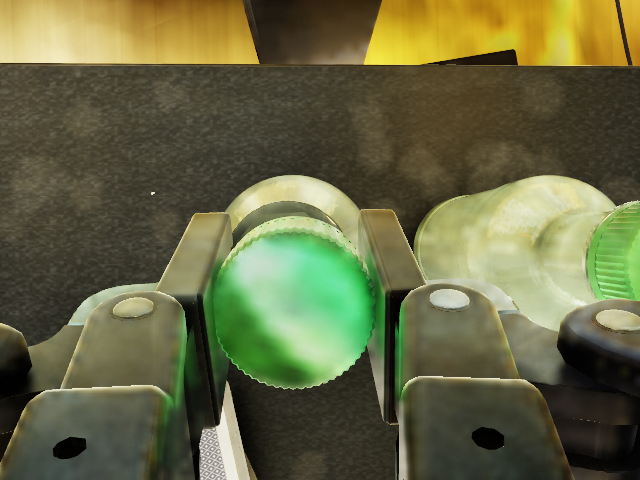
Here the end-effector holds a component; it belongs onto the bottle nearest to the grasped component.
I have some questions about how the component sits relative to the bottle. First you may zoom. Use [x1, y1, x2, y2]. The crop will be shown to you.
[210, 140, 480, 410]
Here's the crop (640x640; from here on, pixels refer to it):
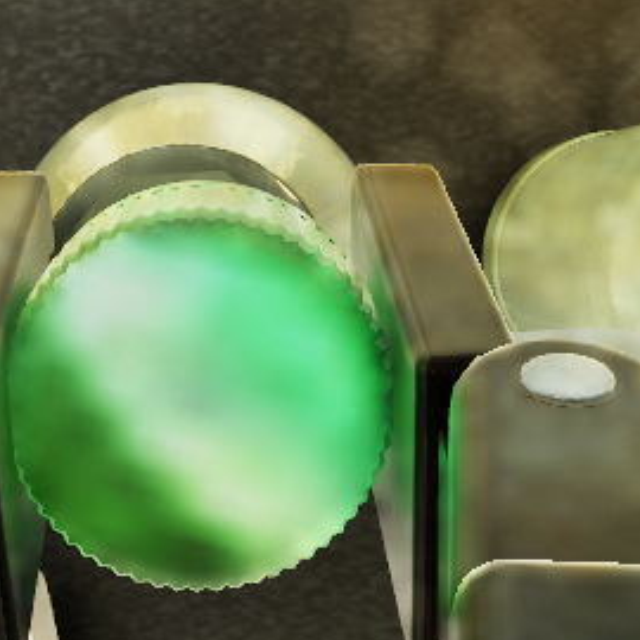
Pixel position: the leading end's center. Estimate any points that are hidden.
(203, 352)
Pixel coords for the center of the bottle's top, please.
(179, 301)
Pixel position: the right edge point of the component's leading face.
(376, 352)
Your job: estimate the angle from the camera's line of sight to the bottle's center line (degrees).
3
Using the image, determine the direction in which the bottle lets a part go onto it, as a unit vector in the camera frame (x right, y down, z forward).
[-0.02, 0.00, 1.00]
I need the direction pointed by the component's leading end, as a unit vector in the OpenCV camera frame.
[-0.02, -0.15, 0.99]
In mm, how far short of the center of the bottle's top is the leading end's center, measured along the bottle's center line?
Can't tell exactly when looking along the axis: roughly 0 to 13 mm. A side view would help.
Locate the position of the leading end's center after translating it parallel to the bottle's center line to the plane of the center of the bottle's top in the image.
(204, 349)
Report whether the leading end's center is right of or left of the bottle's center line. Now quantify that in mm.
1.9 mm right
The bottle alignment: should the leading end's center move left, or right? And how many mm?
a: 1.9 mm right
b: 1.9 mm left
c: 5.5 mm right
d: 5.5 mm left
b
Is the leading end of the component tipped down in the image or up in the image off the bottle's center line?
up
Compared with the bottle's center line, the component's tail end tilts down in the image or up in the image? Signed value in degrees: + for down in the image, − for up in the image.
8
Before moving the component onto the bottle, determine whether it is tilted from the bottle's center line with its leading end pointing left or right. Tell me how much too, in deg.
0 deg
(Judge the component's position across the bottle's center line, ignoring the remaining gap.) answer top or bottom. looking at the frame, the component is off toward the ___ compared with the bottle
bottom
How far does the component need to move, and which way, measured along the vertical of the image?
3.7 mm toward the top
